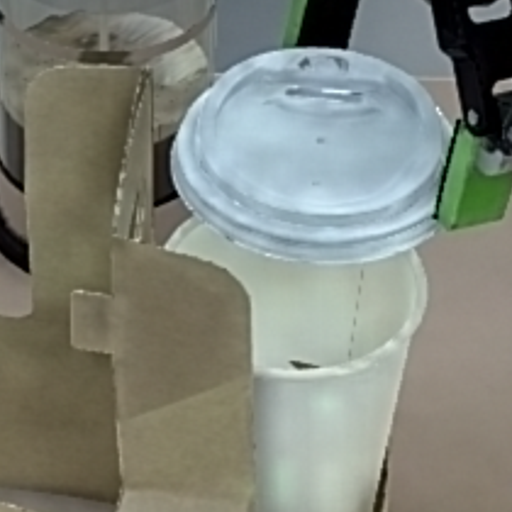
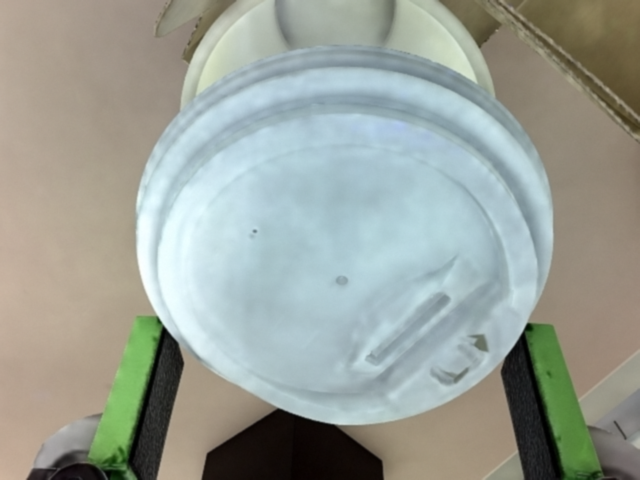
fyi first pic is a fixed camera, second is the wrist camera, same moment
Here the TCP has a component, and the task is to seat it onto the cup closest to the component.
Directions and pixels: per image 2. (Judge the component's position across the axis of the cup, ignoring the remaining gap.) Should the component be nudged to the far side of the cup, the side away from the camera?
No
